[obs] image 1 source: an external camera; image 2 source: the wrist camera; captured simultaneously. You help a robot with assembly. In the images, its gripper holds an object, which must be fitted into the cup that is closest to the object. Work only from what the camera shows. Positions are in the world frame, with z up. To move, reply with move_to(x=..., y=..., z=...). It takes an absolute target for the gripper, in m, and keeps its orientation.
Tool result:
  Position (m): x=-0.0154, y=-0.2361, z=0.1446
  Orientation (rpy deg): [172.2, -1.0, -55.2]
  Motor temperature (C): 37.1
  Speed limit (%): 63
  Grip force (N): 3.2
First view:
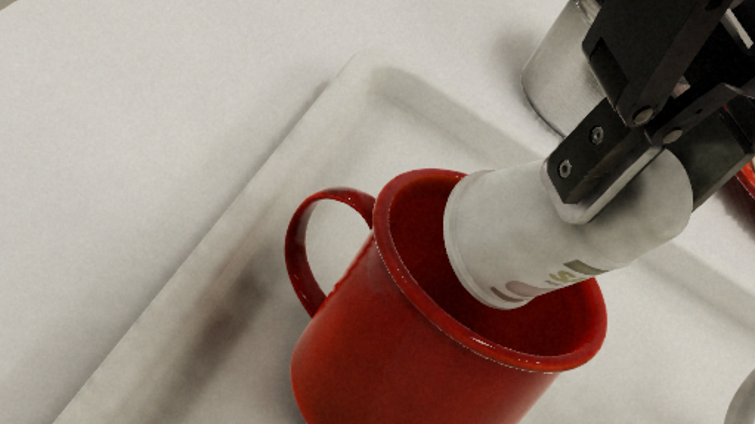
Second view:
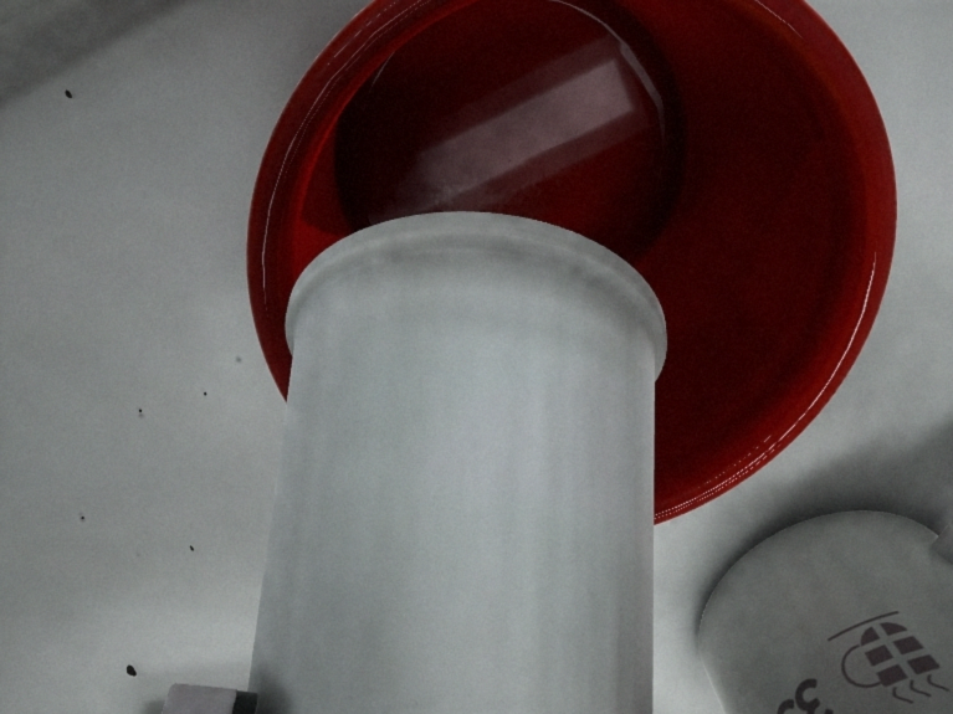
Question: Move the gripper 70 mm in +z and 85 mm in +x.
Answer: move_to(x=0.0696, y=-0.2361, z=0.2146)
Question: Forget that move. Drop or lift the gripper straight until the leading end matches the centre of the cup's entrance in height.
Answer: move_to(x=-0.0154, y=-0.2361, z=0.1293)
